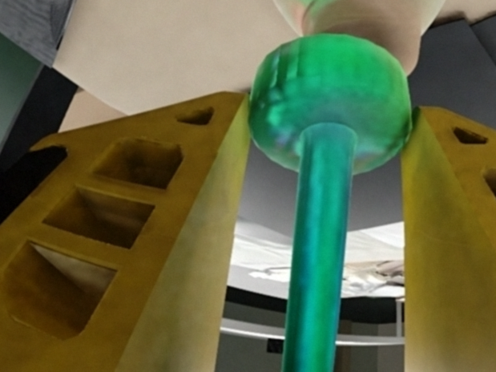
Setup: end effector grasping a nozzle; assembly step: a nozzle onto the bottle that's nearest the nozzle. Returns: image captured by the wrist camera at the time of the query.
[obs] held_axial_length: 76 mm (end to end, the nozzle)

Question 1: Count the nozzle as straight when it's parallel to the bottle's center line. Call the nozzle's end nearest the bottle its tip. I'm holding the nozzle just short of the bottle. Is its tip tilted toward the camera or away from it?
Away from the camera.
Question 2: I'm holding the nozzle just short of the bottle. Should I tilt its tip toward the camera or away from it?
Toward the camera.
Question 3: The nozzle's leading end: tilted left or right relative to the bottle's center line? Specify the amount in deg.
left, 1 deg
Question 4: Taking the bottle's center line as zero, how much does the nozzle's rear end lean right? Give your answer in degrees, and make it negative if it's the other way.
1
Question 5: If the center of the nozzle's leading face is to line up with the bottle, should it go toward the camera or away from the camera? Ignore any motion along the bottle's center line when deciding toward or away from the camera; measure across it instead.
toward
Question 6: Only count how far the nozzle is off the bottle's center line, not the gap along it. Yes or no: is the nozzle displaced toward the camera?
No
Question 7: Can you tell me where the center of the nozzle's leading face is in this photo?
[330, 90]
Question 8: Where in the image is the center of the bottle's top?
[362, 59]
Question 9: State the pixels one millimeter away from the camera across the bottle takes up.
3.0
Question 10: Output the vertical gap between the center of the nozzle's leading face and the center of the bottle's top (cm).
0.7 cm
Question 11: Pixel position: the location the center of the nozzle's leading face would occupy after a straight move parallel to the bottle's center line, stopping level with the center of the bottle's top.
[331, 64]
